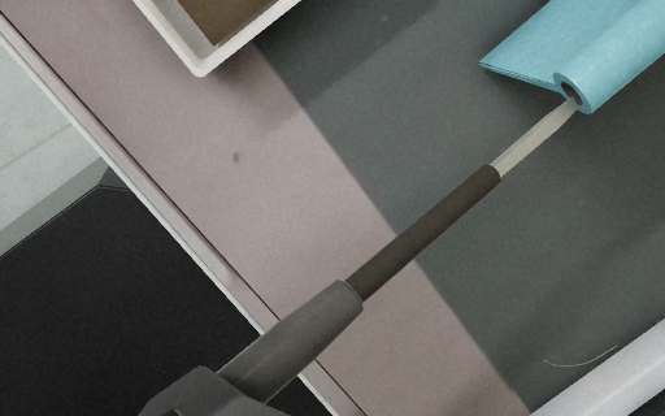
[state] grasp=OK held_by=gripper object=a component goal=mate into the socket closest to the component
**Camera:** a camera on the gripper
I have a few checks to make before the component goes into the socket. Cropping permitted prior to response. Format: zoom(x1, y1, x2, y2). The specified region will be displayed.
zoom(470, 50, 630, 210)
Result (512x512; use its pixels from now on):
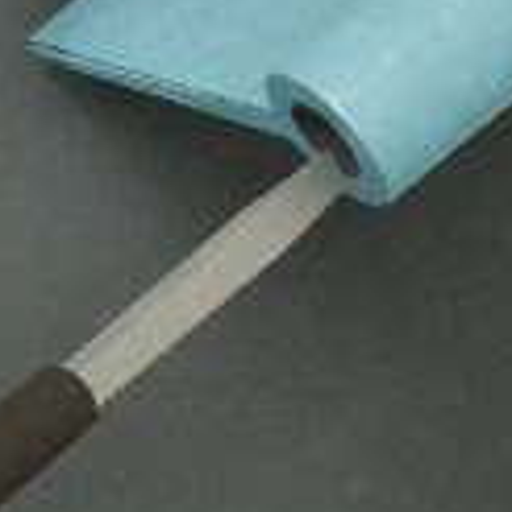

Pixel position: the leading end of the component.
[337, 168]

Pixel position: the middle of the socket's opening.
[325, 139]

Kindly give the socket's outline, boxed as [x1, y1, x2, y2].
[292, 104, 358, 174]

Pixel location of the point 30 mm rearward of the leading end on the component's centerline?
[57, 405]

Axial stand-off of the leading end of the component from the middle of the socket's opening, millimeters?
0.8 mm

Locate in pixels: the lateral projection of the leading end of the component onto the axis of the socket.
[316, 146]

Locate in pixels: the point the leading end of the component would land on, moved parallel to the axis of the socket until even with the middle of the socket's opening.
[345, 161]

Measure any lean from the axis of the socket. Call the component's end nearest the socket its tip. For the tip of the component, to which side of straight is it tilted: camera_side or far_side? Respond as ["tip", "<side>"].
["tip", "far_side"]

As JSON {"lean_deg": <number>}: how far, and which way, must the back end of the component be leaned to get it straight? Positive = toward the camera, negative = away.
{"lean_deg": -17}

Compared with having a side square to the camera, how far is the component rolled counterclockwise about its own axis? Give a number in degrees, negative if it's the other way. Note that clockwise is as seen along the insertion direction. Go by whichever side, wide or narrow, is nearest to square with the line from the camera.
-26

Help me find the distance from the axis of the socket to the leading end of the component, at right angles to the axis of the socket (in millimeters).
2.3 mm
